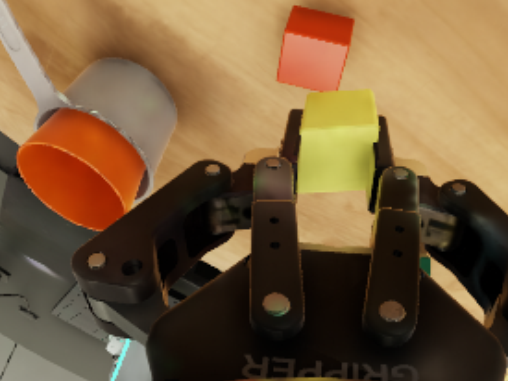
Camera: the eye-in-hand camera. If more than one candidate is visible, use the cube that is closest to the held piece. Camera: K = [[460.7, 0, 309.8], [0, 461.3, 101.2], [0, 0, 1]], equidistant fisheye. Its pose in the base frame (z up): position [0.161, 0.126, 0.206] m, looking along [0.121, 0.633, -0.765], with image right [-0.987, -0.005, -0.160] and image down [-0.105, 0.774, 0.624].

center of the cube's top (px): (311, 64)
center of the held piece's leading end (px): (336, 120)
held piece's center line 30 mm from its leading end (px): (335, 155)
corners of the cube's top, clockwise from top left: (283, 30), (350, 45), (336, 96), (275, 82)
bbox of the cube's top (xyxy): [275, 30, 350, 96]
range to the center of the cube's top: 23.0 cm
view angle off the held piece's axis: 26°
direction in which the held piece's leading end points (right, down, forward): [0.06, -0.40, 0.91]
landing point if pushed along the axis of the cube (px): (345, 70)

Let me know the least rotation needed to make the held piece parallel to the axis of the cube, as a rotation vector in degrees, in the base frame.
[-15, 5, 0]

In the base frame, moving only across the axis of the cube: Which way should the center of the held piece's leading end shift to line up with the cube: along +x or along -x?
+x

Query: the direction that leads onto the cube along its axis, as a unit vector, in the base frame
[0.00, 0.00, -1.00]

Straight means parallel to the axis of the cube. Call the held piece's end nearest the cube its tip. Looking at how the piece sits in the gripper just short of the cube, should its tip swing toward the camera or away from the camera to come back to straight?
Its tip should swing 16° toward the camera.

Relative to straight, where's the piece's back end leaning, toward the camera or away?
It's leaning toward the camera.
